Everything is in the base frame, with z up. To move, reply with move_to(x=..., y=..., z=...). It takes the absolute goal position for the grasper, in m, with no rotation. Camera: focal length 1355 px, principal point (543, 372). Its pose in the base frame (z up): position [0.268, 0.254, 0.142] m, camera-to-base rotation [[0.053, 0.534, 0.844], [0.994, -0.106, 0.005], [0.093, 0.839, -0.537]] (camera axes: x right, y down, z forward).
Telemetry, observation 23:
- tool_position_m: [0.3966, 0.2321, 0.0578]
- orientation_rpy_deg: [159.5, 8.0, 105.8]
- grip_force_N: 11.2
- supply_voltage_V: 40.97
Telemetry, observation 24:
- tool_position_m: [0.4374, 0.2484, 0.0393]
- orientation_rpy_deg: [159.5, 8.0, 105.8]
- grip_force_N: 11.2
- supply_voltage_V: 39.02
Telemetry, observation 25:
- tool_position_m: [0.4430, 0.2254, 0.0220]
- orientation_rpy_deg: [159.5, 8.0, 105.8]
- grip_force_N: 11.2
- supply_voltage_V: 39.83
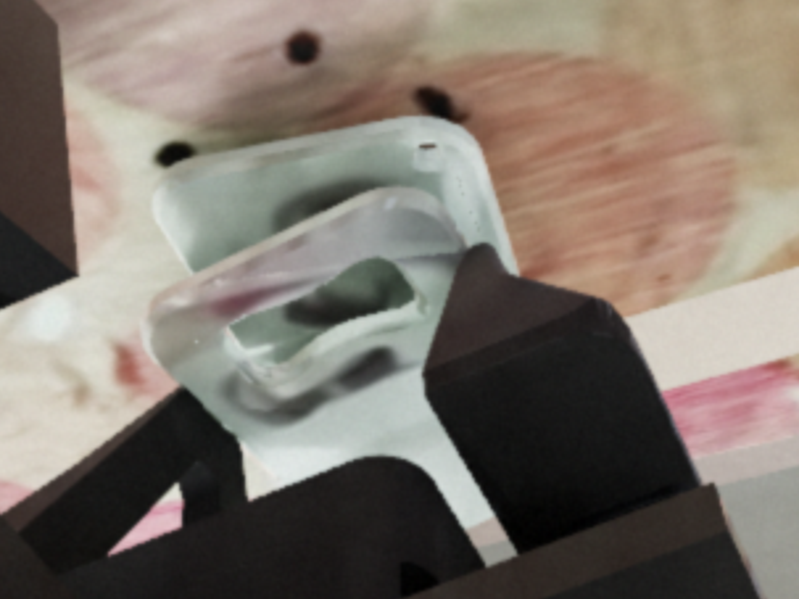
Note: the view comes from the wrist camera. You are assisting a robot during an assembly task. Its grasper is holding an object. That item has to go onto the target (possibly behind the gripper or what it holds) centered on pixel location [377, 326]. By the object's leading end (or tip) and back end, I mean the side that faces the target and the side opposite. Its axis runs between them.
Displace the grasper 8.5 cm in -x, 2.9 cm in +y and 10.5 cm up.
move_to(x=0.3580, y=0.2544, z=0.1270)
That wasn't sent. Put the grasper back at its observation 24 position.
move_to(x=0.4374, y=0.2484, z=0.0393)
